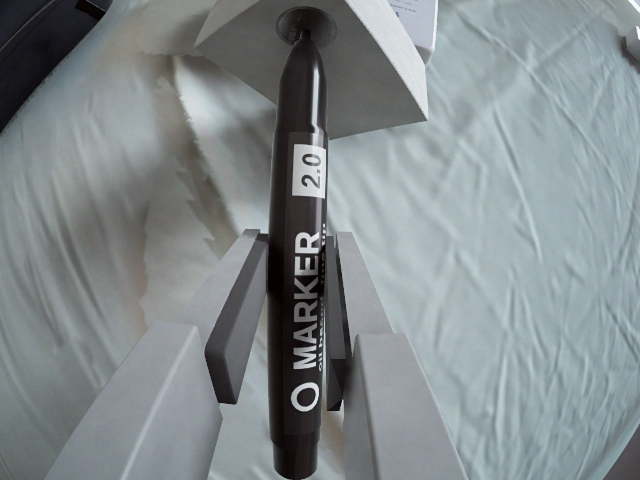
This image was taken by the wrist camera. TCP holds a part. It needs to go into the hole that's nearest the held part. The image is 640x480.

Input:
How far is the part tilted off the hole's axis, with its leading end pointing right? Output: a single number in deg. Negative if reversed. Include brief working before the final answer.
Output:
Leading end at (306, 29)
50 mm back along its center line: (299, 179)
If it were straight, that would be at (278, 169)
The difference has a component of 23.0 px right
At about 4.0 px/mm, that's 23.0 / 4.0 = 5.8 mm
Its tail end leans asin(5.8 / 50) = 7° that way, so its leading end points left
Final answer: -7
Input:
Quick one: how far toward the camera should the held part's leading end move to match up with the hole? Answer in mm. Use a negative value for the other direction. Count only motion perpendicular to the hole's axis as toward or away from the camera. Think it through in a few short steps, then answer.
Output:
Leading end at (306, 29), hole at (306, 29)
Gap along the axis ≈ 0.3 mm
Pushed straight in, it lands at (306, 28)
Its miss has a component of 0.8 px toward the camera
Scale that way ≈ 2.23 px/mm
Offset = 0.8 / 2.23 = 0.4 mm
Final answer: -0.4
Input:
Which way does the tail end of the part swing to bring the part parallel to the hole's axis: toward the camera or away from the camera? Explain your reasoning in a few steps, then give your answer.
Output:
If it were straight, the part would be seen about 41° from end-on
It's seen about 49° from end-on
Its tail end leans 49 - 41 = 8° away from the camera, so its leading end points toward the camera
Final answer: Toward
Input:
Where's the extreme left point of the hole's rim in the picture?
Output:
(278, 24)
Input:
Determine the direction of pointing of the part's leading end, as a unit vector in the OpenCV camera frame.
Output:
[0.02, -1.00, 0.03]
